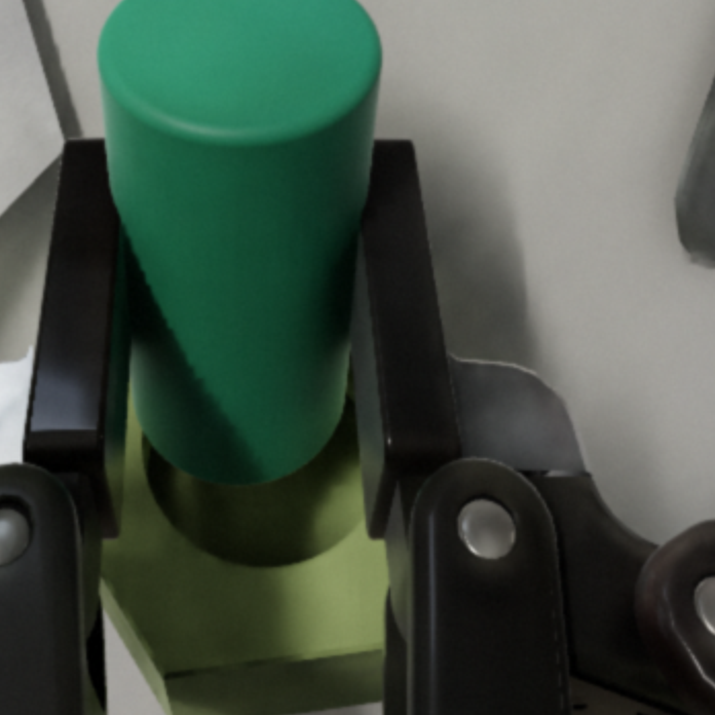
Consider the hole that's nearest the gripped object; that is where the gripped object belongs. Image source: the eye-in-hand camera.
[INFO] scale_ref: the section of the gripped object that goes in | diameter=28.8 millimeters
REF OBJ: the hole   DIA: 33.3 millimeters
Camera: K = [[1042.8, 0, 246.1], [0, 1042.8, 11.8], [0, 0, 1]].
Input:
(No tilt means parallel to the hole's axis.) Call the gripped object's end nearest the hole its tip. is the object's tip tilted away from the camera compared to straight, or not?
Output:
no
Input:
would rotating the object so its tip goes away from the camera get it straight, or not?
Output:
yes
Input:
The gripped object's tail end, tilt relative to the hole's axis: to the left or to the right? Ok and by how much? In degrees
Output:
Right, 0.9°
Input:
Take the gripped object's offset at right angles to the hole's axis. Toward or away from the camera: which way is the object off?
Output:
Away from the camera
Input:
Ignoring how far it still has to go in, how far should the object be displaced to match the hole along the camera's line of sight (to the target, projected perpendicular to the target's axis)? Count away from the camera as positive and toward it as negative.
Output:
-4.6 mm
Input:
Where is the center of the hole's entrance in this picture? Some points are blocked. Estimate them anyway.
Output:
(263, 435)
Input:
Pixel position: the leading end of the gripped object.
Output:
(238, 387)
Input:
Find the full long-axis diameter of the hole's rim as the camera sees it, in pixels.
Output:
246 px
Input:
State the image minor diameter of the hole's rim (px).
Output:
242 px
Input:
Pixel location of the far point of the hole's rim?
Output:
(261, 322)
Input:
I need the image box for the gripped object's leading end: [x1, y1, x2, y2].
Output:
[133, 299, 344, 490]
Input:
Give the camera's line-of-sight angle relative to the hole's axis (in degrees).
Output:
22.9°
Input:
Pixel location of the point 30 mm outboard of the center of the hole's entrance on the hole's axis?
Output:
(264, 326)
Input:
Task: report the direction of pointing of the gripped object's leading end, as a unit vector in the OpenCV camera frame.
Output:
[-0.01, 0.79, 0.61]
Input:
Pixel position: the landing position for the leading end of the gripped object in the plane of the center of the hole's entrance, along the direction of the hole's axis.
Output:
(239, 402)
